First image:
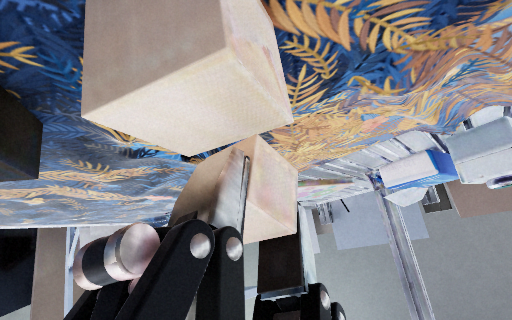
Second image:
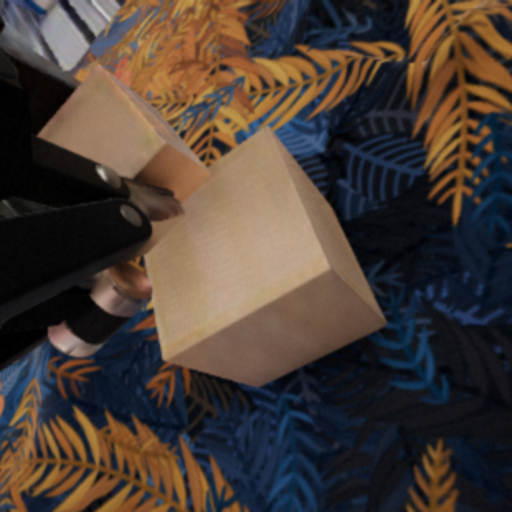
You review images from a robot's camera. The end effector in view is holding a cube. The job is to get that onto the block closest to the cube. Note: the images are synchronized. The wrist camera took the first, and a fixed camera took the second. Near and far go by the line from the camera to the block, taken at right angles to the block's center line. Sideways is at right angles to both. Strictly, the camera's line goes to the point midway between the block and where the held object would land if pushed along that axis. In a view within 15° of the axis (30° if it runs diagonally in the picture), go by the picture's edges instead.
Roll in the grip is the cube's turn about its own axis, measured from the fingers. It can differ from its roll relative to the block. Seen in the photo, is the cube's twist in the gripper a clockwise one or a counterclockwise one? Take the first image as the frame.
It's a counterclockwise twist.

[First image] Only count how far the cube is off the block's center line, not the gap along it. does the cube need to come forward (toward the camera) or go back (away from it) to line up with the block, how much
forward, 17 mm

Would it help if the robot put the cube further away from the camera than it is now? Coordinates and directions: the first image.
No

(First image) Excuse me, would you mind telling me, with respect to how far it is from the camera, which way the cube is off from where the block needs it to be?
Too far from the camera

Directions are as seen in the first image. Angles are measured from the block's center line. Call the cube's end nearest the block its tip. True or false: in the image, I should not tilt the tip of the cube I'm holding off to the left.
False

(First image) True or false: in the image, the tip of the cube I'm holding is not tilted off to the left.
True

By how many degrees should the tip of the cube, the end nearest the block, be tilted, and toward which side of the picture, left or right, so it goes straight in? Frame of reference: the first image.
15.3° to the left

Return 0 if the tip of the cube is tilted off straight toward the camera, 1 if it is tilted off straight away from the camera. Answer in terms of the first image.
1

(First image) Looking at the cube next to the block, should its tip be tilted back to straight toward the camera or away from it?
Its tip should be tilted back toward the camera.

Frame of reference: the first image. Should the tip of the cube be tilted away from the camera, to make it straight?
No

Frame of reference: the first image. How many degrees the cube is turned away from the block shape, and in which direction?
14.0° counterclockwise

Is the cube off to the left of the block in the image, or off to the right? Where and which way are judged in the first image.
It's off to the right.
